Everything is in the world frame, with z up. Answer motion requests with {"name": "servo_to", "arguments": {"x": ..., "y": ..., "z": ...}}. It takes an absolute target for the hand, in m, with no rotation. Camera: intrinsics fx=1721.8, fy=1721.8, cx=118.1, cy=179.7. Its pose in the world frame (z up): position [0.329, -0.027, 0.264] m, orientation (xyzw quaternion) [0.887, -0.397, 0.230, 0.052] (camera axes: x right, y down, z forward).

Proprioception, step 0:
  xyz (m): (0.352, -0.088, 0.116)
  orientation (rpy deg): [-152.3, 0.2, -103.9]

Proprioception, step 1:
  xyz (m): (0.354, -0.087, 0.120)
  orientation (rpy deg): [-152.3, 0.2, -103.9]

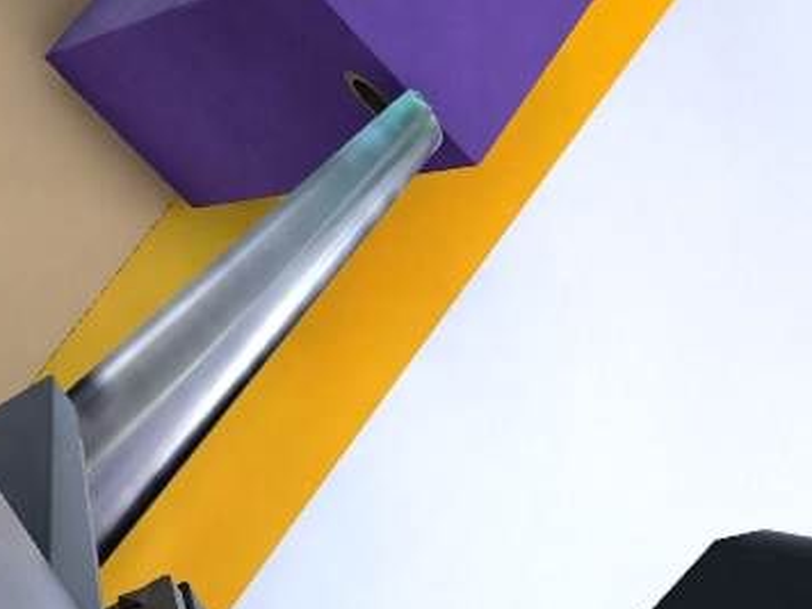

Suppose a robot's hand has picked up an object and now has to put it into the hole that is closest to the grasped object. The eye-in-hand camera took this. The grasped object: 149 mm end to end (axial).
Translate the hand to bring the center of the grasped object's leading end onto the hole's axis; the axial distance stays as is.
{"name": "servo_to", "arguments": {"x": 0.354, "y": -0.087, "z": 0.111}}

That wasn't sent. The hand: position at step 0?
(0.352, -0.088, 0.116)
